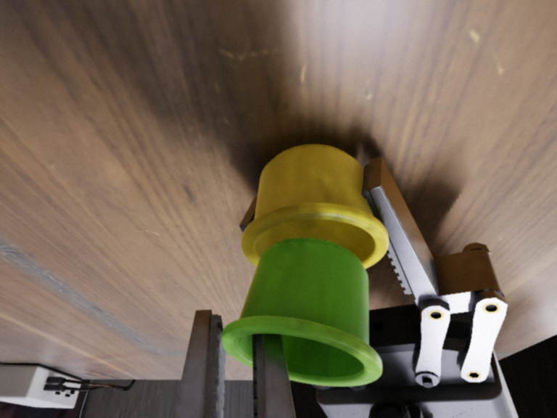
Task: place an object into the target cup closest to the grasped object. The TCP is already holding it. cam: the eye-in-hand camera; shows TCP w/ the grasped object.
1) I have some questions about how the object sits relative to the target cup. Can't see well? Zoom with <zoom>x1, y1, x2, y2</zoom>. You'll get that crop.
<zoom>200, 148, 470, 418</zoom>
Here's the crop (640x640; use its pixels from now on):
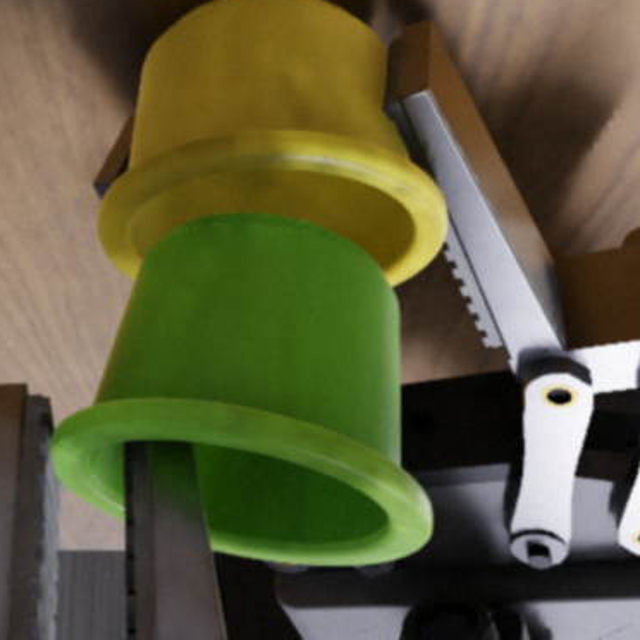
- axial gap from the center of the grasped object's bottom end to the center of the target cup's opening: 6 mm
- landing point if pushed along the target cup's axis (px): (267, 244)

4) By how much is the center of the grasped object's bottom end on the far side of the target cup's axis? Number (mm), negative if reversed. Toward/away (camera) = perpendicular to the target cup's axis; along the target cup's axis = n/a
0

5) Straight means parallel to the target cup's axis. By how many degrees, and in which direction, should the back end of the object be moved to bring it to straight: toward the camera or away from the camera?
6°, away from the camera
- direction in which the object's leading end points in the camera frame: [0.20, -0.77, 0.61]
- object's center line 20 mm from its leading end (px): (249, 402)
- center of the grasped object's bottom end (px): (268, 279)
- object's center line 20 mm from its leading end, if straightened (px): (274, 409)
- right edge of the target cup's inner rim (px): (415, 239)

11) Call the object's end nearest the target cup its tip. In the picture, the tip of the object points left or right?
right
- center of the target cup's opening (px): (269, 244)
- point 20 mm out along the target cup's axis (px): (275, 367)
